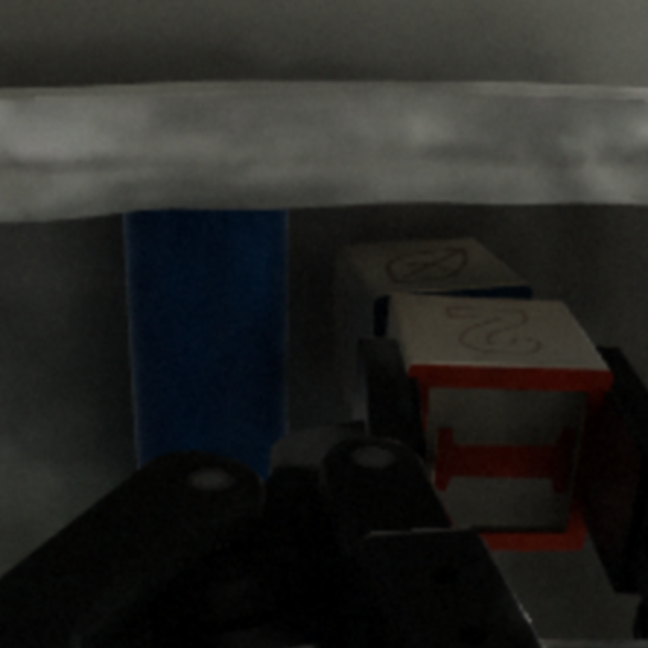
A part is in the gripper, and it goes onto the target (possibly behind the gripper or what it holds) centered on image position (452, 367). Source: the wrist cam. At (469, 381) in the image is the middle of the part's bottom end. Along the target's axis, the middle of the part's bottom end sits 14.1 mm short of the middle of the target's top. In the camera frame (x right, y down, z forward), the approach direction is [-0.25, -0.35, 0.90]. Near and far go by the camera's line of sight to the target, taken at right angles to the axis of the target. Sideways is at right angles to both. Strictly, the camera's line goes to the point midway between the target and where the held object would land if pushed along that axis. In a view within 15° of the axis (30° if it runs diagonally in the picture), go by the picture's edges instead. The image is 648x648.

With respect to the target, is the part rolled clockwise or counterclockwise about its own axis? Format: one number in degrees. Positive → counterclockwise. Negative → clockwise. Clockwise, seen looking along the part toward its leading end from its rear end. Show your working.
Across its leading end, its midline runs from (382, 378) to (554, 383)
Matched to the target, that would run from (382, 382) to (555, 379)
So it's rolled about 3° clockwise
Final answer: -3

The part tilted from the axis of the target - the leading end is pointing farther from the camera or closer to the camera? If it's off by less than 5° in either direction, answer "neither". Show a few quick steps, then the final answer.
If it were straight, the part would be seen about 32° from end-on
It's seen about 25° from end-on
Its rear end leans 32 - 25 = 7° closer to the camera, so its leading end points farther from the camera
Final answer: Farther

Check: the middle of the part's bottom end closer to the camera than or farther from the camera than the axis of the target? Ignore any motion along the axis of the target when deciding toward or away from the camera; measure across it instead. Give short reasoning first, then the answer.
Leading end at (469, 381), target at (452, 367)
Gap along the axis ≈ 14.1 mm
Pushed straight on, it lands at (442, 348)
Its miss has a component of 20.7 px closer to the camera
Scale that way ≈ 4.83 px/mm
Offset = 20.7 / 4.83 = 4.3 mm
Final answer: Closer

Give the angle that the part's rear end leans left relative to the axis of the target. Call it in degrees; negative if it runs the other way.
9
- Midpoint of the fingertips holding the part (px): (481, 402)
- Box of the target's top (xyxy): [371, 283, 534, 449]
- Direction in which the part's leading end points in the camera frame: [-0.04, -0.35, 0.94]
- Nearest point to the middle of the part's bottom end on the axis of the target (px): (480, 400)
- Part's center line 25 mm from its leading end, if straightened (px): (527, 450)
